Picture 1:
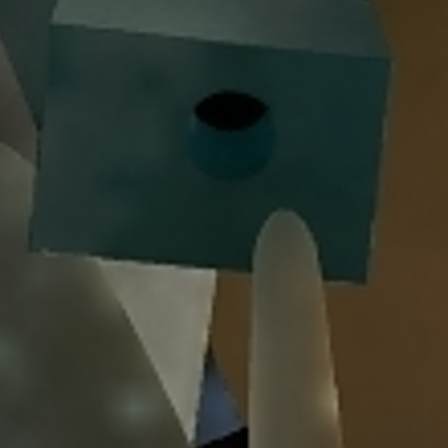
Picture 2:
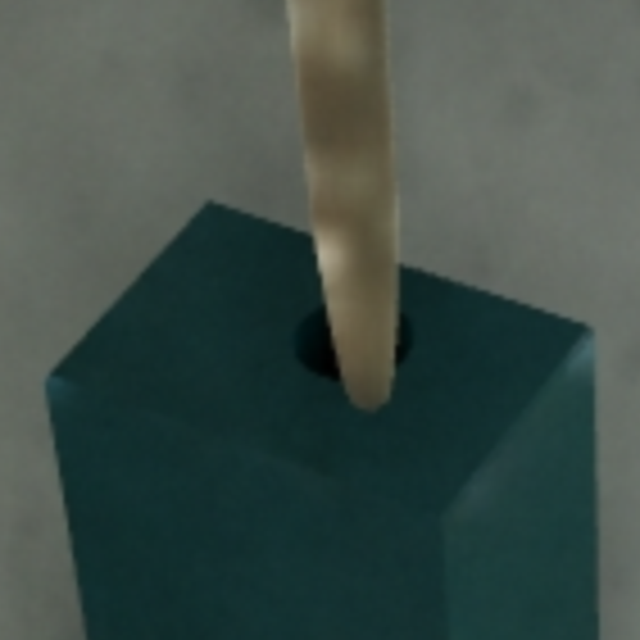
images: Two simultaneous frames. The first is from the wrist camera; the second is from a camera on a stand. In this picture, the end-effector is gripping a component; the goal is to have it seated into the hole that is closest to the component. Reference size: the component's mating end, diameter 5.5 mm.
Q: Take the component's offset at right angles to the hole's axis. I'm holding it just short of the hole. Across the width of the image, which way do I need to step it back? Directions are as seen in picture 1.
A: To the left.
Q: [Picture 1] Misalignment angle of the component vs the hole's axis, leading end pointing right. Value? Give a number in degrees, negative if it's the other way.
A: 0
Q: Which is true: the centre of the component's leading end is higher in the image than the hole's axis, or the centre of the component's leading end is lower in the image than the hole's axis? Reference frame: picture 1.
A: Lower
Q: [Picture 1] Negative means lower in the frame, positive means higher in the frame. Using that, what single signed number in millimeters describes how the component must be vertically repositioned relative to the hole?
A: +7.3 mm
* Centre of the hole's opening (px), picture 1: [230, 136]
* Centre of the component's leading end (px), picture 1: [283, 223]
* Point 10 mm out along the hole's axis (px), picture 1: [231, 154]
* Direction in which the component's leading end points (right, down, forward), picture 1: [-0.05, -0.18, 0.98]
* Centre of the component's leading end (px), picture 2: [370, 402]
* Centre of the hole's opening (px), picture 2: [353, 339]
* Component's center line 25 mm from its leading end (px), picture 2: [343, 83]
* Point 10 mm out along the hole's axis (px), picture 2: [343, 221]
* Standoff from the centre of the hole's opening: 2.2 mm
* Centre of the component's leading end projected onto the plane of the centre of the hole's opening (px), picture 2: [371, 427]
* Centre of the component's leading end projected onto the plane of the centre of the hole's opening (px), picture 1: [283, 219]
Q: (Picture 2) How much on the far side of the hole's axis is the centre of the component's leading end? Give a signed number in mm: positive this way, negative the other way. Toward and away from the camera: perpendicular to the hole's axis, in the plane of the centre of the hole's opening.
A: -8.5
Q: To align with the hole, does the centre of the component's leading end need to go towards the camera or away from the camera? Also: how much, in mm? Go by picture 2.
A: Away, 8.5 mm
